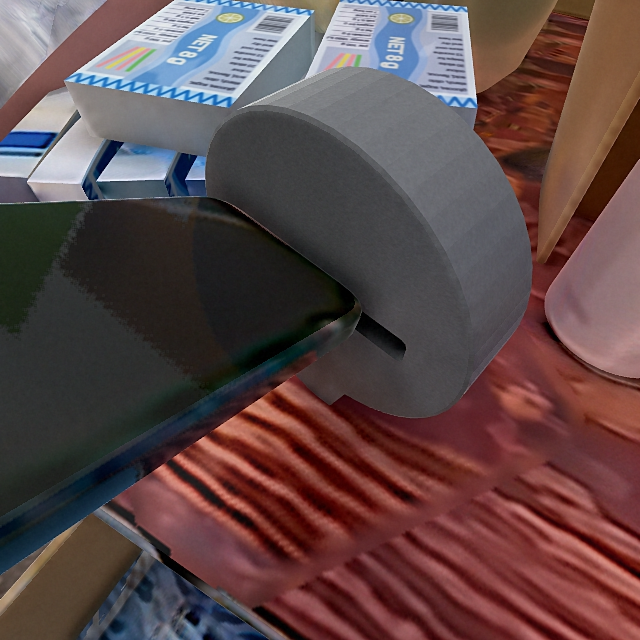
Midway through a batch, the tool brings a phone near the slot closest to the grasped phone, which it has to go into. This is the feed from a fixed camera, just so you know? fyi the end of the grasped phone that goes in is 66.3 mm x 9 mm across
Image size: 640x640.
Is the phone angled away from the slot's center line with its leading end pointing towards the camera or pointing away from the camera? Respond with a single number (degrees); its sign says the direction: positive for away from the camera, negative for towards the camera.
21

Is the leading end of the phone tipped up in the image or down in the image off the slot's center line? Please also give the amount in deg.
Down, 13°

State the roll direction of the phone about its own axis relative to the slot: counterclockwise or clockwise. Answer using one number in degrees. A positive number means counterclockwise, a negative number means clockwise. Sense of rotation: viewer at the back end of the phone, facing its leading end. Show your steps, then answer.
Across its leading end, its midline runs from (283, 268) to (291, 244)
Matched to the slot, that would run from (283, 268) to (291, 243)
So it's rolled about 1° clockwise
Answer: -1

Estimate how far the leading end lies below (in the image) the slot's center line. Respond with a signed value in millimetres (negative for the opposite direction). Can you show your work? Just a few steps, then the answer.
Leading end at (287, 256), slot at (314, 287)
Gap along the axis ≈ 1.6 mm
Pushed straight in, it lands at (291, 253)
Its miss has a component of 41.4 px up in the image
Scale that way ≈ 3.36 px/mm
Offset = 41.4 / 3.36 = 12.3 mm
Answer: -12.3

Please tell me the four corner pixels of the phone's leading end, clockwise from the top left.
(230, 199), (363, 296), (351, 321), (225, 223)

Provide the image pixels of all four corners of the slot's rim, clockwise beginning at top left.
(239, 221), (407, 344), (400, 364), (243, 244)

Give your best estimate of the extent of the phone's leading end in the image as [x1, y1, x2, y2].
[225, 199, 363, 321]

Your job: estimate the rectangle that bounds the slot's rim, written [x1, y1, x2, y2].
[239, 221, 407, 364]

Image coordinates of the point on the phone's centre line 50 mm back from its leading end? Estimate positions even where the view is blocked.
(127, 298)

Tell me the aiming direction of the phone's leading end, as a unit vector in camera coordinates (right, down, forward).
[0.60, -0.28, 0.74]

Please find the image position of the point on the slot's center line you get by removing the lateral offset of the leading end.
(310, 290)
